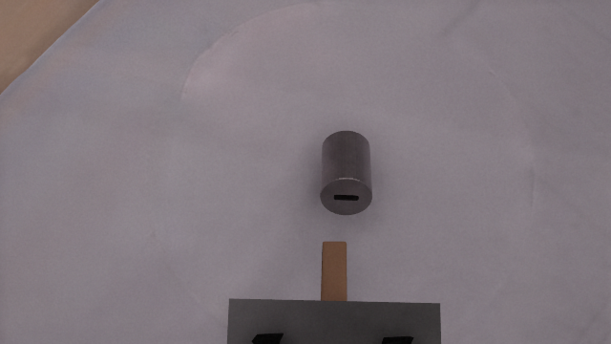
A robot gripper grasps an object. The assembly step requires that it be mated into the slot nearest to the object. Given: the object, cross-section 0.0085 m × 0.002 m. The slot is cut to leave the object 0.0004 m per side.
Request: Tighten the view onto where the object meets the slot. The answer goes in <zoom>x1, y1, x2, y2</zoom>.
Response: <zoom>240, 180, 400, 340</zoom>
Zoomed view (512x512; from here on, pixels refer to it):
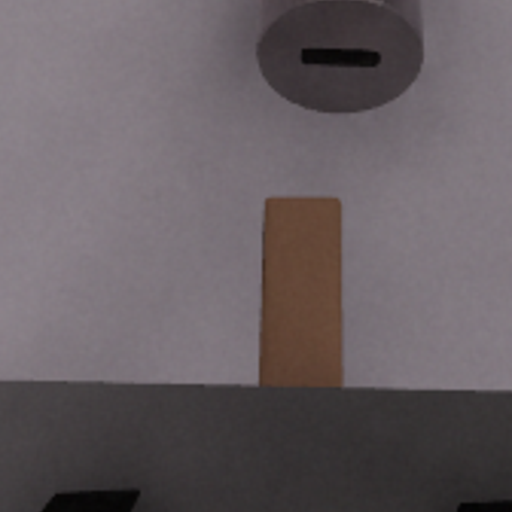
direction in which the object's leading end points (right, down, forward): [0.04, -0.69, 0.72]

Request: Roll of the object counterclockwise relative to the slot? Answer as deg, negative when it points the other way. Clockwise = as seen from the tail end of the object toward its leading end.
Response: 3

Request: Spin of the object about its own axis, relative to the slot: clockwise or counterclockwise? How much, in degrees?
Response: counterclockwise, 3 degrees
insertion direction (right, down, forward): [0.04, -0.68, 0.73]
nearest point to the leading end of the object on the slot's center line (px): (340, 166)

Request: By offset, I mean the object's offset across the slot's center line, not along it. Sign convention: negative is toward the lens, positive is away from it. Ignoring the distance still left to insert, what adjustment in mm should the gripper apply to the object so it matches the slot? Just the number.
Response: -6

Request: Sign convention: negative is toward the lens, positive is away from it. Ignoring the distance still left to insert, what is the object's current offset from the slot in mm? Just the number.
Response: 6
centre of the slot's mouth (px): (340, 57)
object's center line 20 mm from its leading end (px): (301, 351)
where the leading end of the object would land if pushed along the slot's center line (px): (304, 90)
